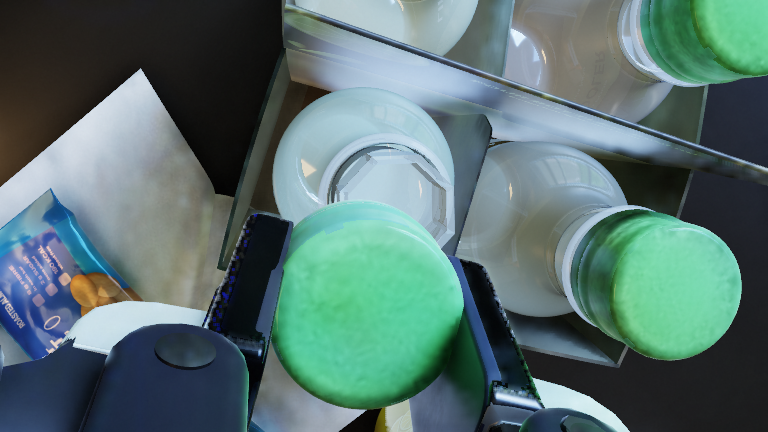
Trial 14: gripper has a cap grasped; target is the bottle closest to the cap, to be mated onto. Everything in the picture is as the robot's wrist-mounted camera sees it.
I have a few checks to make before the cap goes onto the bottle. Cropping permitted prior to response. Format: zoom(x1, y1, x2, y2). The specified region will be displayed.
zoom(170, 62, 540, 432)
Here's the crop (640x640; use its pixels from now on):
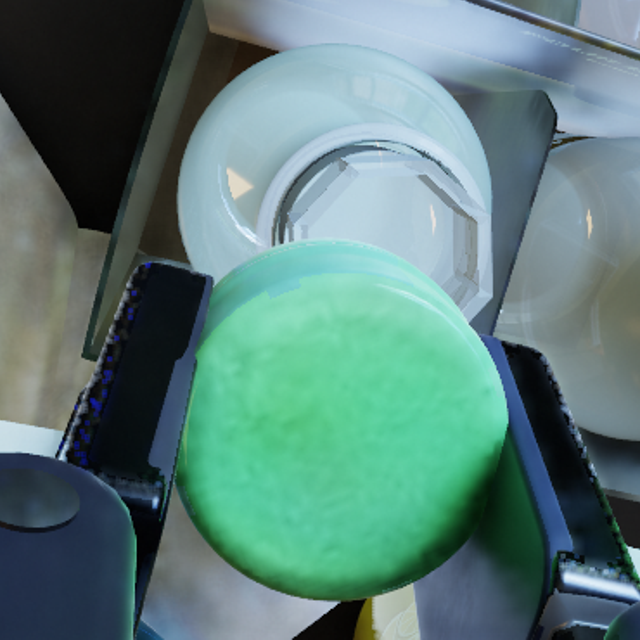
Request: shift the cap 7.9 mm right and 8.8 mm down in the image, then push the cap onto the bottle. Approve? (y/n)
No. That move goes the wrong way. Shift the cap 7.9 mm right and 8.8 mm up in the image. Then push it straight on.
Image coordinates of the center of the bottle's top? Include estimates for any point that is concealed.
(394, 262)
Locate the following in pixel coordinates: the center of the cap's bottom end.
(324, 385)
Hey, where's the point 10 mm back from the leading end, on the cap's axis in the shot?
(334, 415)
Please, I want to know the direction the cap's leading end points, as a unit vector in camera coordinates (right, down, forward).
[-0.11, -0.14, 0.98]
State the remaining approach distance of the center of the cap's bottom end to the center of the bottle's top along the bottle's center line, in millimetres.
Hard to tell from nearly end-on: about 8 to 21 mm. A side view would settle it.
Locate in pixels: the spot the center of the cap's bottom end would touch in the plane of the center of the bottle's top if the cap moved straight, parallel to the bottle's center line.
(314, 352)
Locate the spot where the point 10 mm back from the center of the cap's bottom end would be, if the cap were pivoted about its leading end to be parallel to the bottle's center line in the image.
(334, 415)
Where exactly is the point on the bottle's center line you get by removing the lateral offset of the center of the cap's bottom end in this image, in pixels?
(415, 283)
